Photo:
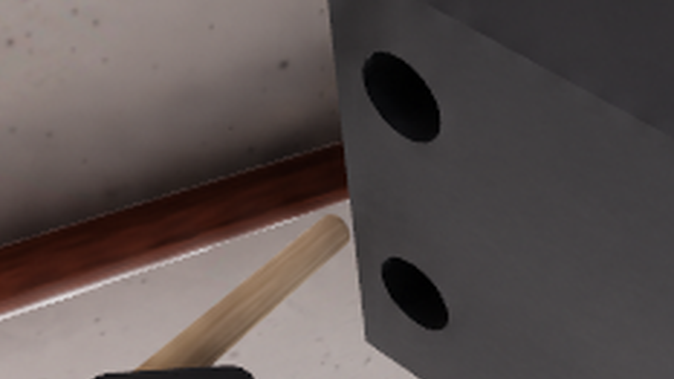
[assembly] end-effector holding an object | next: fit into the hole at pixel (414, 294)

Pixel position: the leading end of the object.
[341, 224]
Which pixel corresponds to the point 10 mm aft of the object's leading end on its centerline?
[263, 292]
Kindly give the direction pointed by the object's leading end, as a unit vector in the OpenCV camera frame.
[0.72, -0.65, 0.25]
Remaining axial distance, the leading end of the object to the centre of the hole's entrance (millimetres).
5 mm
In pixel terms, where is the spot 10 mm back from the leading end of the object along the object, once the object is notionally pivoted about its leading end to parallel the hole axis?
[266, 287]
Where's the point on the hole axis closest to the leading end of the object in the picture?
[382, 321]
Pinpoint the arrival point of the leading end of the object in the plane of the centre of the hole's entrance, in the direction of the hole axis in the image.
[375, 196]
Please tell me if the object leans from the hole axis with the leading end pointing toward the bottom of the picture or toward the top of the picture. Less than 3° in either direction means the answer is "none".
none
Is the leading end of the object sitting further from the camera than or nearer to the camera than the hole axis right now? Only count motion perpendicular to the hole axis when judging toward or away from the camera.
Nearer
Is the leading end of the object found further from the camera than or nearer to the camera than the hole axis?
Nearer
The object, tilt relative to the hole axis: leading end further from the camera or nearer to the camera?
Nearer
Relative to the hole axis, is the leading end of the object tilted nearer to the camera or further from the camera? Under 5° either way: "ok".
Nearer
